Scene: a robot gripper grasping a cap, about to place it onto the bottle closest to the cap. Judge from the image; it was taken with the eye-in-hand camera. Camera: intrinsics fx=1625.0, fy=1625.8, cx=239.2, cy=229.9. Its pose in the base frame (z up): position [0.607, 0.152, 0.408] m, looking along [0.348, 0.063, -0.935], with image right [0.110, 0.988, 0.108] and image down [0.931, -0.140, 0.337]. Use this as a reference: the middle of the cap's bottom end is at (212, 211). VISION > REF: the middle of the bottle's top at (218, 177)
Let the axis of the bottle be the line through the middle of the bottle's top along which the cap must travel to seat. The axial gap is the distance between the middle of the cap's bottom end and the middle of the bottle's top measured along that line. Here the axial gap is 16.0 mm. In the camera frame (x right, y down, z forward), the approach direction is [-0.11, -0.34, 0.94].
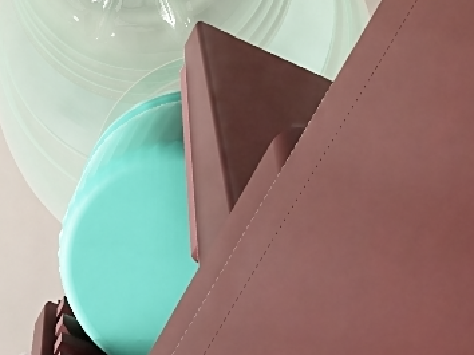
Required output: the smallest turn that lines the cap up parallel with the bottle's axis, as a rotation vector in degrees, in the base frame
[-14, -4, 0]
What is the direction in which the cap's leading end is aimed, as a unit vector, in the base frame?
[-0.07, 0.24, -0.97]
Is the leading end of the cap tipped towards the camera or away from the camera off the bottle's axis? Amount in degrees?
2° towards
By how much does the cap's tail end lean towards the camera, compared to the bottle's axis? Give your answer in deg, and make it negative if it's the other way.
-2
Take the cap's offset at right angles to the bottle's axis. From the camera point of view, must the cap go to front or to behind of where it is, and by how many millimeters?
To behind, 1.4 mm
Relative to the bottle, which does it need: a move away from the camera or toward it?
away
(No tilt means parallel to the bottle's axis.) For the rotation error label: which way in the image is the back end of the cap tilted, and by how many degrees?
Left, 14°
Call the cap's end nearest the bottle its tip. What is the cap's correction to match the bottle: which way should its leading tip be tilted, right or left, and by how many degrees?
Left, 14 degrees
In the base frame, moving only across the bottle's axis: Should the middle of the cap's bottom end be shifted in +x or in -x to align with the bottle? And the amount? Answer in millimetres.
1.1 mm +x
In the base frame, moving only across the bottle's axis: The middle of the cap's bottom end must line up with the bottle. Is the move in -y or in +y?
+y
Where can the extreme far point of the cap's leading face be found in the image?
(248, 326)
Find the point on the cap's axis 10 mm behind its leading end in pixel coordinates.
(201, 246)
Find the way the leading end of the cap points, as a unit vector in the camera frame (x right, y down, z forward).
[0.12, -0.43, 0.90]
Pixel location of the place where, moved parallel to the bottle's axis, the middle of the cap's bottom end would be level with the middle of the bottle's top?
(201, 172)
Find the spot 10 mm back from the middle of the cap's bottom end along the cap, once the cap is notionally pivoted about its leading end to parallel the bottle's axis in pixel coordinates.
(220, 239)
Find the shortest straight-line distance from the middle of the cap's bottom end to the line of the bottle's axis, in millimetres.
2.4
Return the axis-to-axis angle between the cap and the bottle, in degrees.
14
